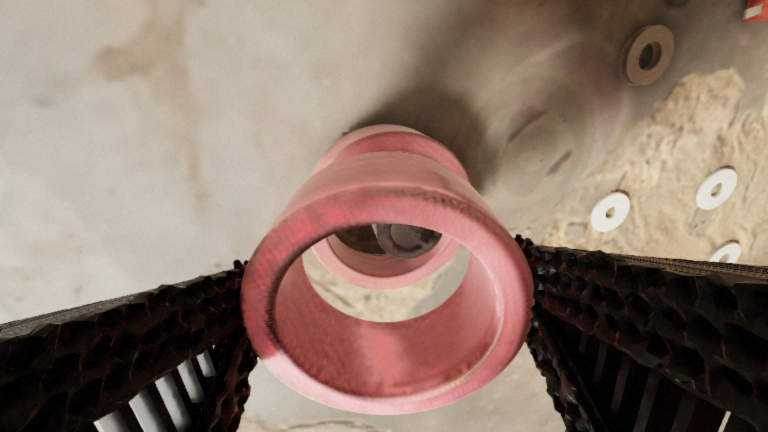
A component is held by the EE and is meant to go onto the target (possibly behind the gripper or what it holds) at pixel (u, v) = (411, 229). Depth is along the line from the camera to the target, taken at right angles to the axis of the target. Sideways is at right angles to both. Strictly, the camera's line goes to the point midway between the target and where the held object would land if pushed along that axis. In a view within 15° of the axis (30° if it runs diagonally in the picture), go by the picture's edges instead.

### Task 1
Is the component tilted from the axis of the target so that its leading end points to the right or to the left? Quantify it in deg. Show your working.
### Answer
Leading end at [386, 257]
20 mm back along its center line: [387, 299]
If it were straight, that would be at [401, 296]
The difference has a component of 14.0 px to the left
At about 3.77 px/mm, that's 14.0 / 3.77 = 3.7 mm
Its back end leans asin(3.7 / 20) = 11° that way, so its leading end points to the right
So: 11° right

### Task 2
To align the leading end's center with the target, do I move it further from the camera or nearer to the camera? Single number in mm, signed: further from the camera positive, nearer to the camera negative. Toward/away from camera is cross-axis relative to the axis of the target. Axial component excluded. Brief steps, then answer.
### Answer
Leading end at [386, 257], target at [411, 229]
Gap along the axis ≈ 21.5 mm
Pushed straight on, it lands at [374, 229]
Its miss has a component of 17.5 px nearer to the camera
Scale that way ≈ 2.23 px/mm
Offset = 17.5 / 2.23 = 7.8 mm
So: 7.8
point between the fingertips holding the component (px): [385, 274]
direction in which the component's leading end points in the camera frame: [-0.01, -0.43, 0.90]
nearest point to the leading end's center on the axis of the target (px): [429, 257]
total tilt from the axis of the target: 11°
